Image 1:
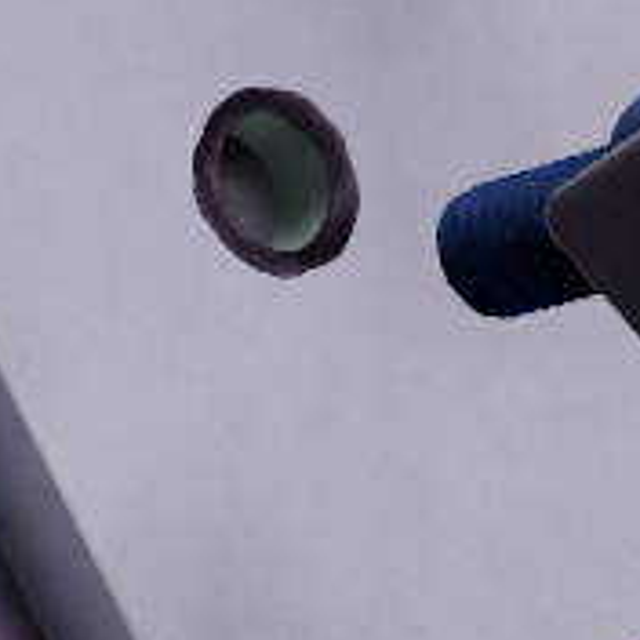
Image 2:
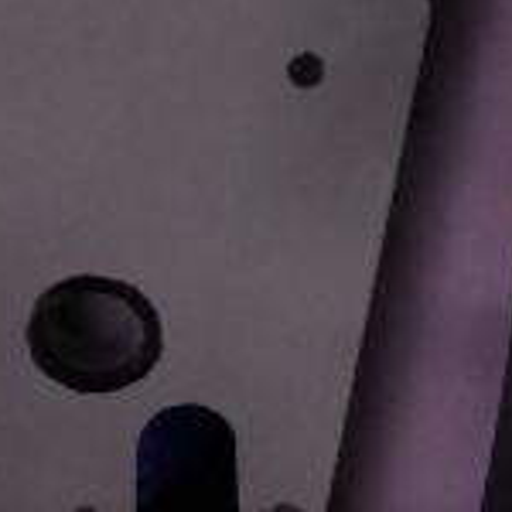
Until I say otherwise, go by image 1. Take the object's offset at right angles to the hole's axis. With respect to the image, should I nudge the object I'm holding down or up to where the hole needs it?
up
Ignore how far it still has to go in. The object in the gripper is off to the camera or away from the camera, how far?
To the camera, 6.0 mm.
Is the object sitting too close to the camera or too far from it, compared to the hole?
Too close
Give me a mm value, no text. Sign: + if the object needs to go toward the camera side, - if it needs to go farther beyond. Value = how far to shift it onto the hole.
-6.0
